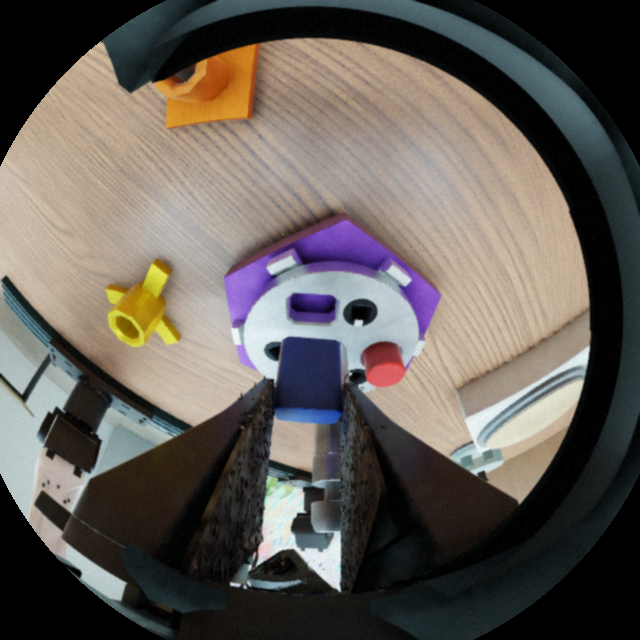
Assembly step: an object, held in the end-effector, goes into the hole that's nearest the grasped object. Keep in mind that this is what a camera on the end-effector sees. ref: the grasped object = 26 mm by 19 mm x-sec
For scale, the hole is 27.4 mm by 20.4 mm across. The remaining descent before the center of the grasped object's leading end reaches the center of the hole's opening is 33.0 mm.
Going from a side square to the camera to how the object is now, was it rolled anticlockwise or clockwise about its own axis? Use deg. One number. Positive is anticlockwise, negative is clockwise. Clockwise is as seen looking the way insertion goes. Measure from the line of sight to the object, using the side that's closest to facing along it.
-2
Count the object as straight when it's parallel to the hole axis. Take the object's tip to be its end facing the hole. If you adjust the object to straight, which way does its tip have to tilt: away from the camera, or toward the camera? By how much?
Away from the camera, 10 degrees
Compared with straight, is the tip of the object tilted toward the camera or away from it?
The tip is tilted 10° toward the camera.
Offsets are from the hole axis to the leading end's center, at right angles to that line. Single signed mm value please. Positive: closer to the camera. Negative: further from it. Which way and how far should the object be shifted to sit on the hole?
-4
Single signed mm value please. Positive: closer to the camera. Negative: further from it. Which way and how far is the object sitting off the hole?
4
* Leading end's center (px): [310, 348]
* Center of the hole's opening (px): [312, 310]
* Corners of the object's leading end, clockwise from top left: [281, 334], [343, 338], [336, 361], [282, 357]
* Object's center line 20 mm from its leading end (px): [308, 389]
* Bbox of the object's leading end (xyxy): [281, 334, 343, 361]
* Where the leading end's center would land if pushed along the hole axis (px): [313, 305]
